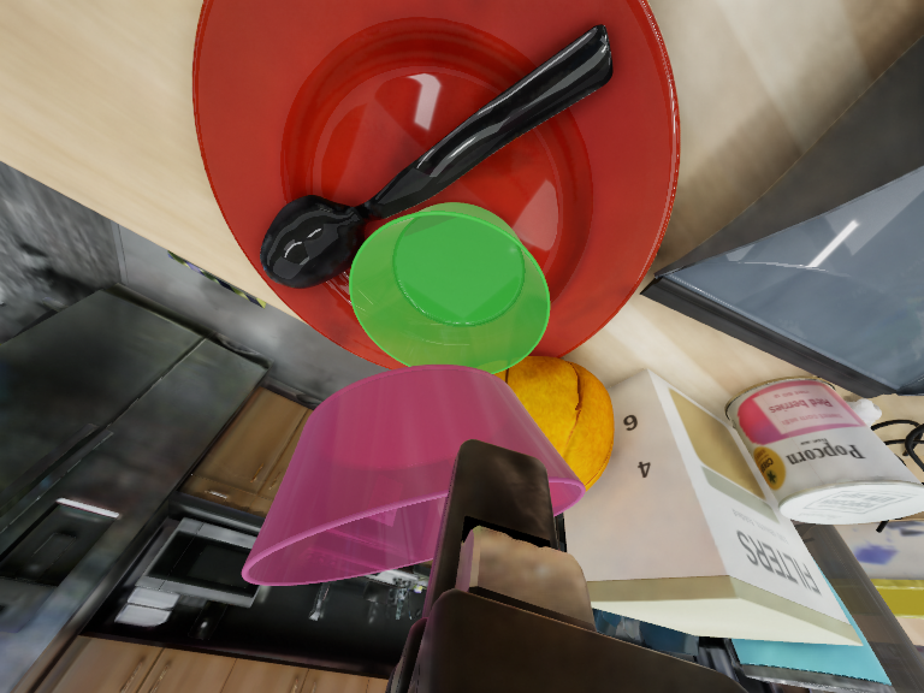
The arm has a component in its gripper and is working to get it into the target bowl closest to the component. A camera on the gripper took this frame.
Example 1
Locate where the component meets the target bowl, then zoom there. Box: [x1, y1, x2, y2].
[100, 60, 650, 610]
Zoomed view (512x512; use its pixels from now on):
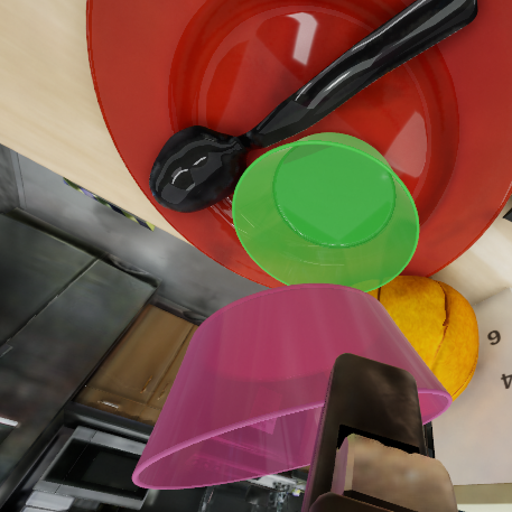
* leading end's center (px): (295, 338)
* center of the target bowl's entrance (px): (323, 236)
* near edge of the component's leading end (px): (310, 280)
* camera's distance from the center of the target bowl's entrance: 18.0 cm
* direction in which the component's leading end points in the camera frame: [-0.22, -0.75, 0.63]
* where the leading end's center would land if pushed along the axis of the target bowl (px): (318, 252)

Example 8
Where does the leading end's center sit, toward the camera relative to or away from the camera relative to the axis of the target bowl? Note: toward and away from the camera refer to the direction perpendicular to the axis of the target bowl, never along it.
away

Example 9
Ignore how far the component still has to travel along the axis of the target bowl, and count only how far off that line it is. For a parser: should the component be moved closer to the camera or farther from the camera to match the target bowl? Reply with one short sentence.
It should be moved closer to the camera.

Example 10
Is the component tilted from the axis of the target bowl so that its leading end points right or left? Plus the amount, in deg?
21° left

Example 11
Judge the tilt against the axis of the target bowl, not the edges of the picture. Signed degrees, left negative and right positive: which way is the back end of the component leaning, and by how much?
+21°
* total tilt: 21°
